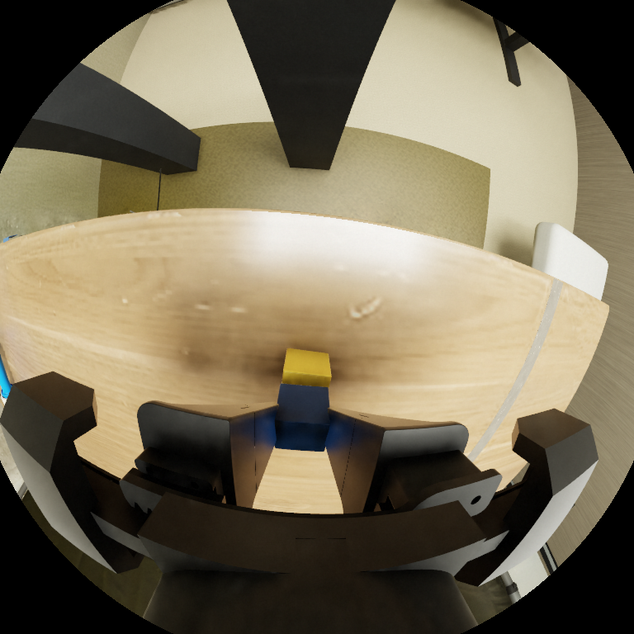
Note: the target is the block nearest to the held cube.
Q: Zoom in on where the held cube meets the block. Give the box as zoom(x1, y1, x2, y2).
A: zoom(250, 350, 350, 450)
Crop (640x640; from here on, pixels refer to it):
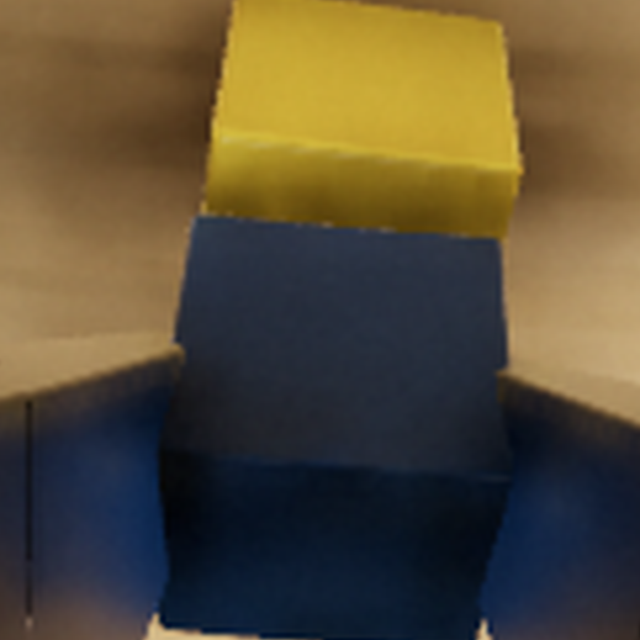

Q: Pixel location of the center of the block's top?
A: (347, 273)

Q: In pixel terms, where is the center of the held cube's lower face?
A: (337, 324)

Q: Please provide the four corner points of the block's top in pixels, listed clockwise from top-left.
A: (210, 131), (526, 170), (470, 395), (185, 363)

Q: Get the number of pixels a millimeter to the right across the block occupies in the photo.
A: 11.1

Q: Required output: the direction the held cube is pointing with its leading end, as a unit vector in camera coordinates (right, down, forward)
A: [-0.01, -0.43, 0.90]

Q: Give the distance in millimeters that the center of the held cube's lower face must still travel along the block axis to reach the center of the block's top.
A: 7.6 mm

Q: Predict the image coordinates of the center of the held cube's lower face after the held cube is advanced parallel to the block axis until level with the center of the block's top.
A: (339, 270)

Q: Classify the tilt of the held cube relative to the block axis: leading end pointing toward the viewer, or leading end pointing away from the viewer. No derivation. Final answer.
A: toward

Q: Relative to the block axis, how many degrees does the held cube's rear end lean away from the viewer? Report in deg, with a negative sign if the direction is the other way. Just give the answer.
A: 4

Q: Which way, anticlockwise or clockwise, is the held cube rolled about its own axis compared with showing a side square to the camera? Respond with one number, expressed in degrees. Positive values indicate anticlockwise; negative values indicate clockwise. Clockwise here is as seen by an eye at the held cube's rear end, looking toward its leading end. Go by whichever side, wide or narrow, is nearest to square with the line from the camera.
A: -2

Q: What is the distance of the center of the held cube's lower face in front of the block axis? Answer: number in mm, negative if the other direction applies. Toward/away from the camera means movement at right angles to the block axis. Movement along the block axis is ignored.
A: 0.3

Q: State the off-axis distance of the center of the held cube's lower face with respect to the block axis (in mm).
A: 0.8 mm
